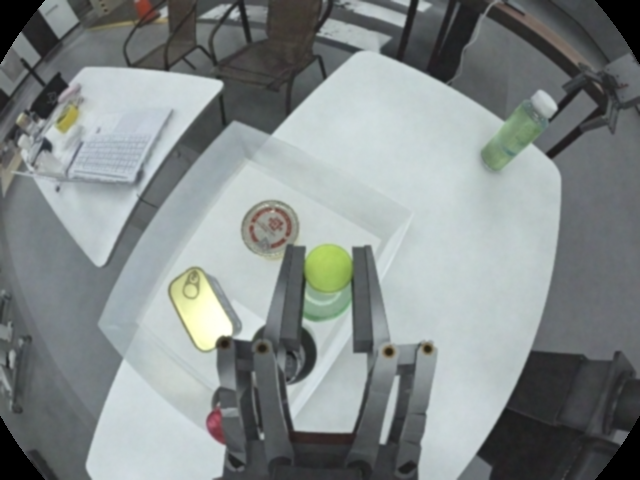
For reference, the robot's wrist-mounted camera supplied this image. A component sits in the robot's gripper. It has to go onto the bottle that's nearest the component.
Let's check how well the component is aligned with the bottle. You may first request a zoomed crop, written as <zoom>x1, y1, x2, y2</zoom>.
<zoom>280, 220, 380, 320</zoom>
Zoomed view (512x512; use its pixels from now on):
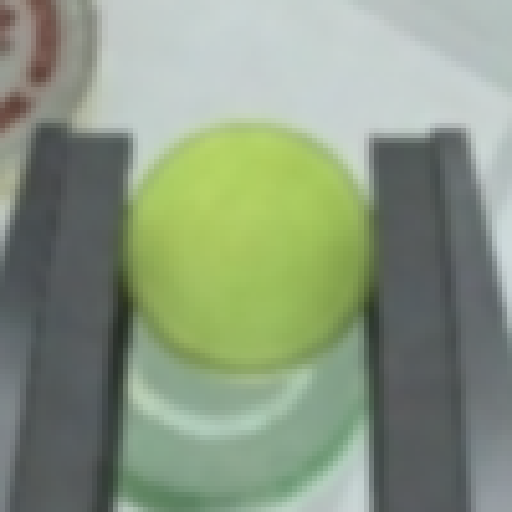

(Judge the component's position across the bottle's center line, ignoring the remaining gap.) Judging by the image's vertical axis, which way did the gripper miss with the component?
Up

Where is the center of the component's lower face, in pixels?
(250, 261)

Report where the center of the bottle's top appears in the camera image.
(216, 324)

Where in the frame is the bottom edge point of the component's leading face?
(250, 383)

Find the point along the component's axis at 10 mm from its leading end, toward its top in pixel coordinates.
(248, 248)

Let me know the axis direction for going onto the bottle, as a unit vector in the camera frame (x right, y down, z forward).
[-0.01, 0.27, 0.96]

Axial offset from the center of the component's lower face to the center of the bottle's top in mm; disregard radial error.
Can't tell exactly from nearly end-on: about 12 to 31 mm. A side view would settle it.

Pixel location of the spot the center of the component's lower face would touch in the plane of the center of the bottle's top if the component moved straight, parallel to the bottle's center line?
(244, 281)
